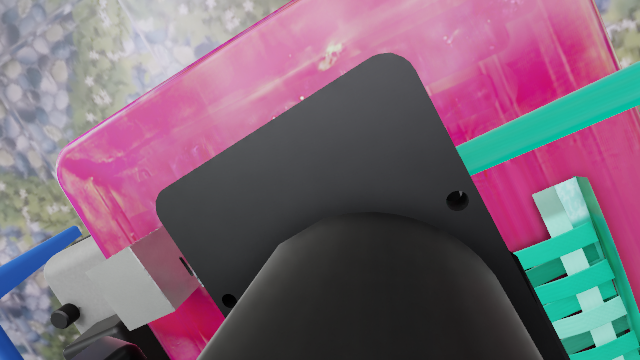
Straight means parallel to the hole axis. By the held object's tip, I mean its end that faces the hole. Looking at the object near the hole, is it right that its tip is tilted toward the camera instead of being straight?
No
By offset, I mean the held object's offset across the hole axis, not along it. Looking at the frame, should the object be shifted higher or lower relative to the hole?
Higher
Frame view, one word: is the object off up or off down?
down
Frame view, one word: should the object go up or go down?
up
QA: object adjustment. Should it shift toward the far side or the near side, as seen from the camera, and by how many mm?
Far side, 2 mm
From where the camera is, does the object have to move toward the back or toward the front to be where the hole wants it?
back
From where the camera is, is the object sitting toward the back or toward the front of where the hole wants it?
front
